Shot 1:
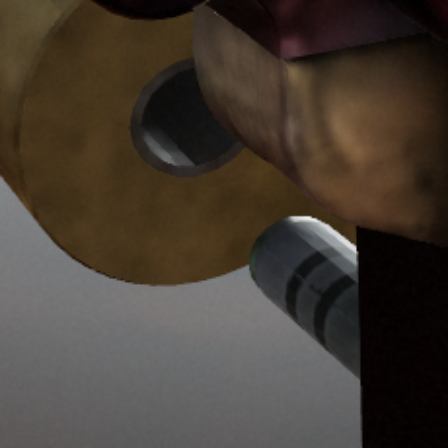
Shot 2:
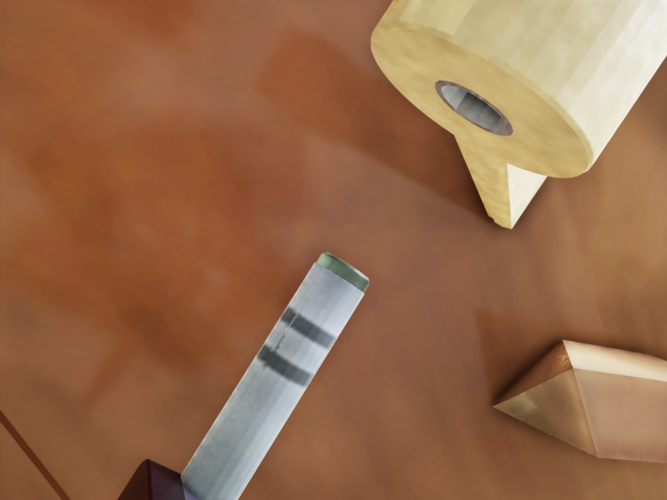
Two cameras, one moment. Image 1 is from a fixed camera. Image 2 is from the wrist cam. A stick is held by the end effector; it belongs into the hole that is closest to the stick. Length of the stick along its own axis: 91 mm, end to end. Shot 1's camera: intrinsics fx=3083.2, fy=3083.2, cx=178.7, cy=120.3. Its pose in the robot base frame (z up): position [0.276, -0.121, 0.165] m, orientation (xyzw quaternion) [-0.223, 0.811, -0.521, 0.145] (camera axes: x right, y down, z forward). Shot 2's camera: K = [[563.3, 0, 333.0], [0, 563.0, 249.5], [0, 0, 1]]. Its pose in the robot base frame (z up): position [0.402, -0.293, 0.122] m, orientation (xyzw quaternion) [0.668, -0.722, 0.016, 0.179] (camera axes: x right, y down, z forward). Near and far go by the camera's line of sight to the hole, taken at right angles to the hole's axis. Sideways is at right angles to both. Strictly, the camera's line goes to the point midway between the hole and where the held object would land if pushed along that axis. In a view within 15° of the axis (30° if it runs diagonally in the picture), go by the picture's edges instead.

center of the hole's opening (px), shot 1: [196, 117]
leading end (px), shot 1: [290, 255]
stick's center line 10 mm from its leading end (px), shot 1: [339, 296]
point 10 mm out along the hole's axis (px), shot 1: [239, 162]
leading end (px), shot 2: [347, 265]
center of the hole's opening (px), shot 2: [473, 109]
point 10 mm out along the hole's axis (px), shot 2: [431, 172]
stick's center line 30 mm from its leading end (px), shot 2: [224, 462]
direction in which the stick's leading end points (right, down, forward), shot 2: [0.53, -0.84, 0.09]
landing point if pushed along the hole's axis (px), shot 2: [458, 98]
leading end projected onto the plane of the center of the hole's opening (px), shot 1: [171, 127]

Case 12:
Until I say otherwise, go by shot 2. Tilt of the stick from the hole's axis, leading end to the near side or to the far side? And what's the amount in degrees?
far side, 7°

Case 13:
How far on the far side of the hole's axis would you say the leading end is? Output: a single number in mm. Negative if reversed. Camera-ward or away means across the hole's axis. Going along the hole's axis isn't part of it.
-0.4

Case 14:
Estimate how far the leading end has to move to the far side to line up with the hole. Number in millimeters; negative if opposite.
0.4
